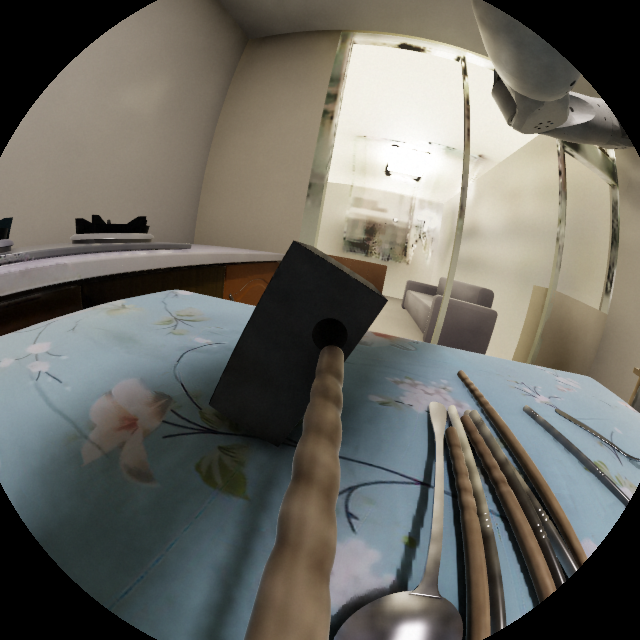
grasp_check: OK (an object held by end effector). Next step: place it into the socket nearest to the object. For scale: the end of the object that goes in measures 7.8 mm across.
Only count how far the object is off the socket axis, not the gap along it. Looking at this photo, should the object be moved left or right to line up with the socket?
It should be moved left.
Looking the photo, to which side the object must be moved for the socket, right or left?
Left
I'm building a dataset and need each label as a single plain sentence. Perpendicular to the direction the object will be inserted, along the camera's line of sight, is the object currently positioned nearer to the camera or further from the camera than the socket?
It is positioned further from the camera.
